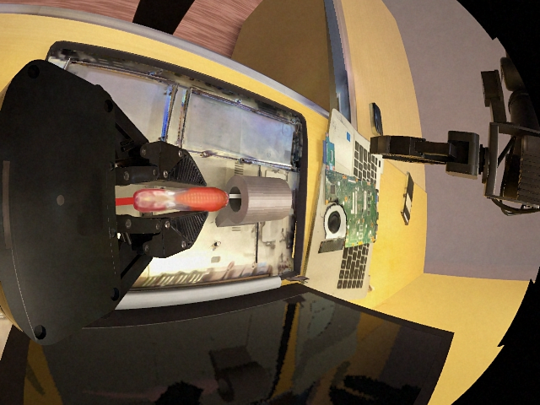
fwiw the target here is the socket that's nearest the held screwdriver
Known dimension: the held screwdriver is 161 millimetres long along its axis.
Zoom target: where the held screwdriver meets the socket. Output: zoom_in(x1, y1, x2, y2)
zoom_in(160, 130, 300, 270)
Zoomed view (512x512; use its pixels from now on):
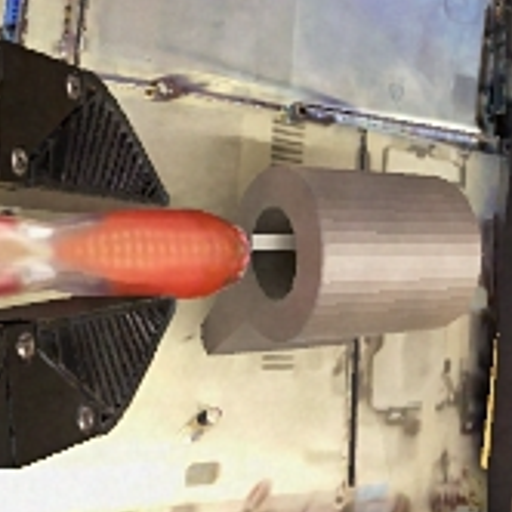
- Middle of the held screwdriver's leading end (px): [240, 251]
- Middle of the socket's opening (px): [273, 253]
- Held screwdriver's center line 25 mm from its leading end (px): [154, 253]
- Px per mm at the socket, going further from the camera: 2.0
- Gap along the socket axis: 6 mm
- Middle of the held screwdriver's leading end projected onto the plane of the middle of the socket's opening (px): [257, 251]

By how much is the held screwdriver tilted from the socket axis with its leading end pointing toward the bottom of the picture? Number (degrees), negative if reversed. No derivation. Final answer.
-1

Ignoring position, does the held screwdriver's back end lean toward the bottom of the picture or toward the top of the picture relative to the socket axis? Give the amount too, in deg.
1° down

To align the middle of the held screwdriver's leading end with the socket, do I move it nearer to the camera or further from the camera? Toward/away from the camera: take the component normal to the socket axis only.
Nearer

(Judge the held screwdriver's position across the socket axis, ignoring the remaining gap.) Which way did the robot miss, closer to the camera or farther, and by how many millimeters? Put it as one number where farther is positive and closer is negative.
+8 mm
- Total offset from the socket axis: 8 mm
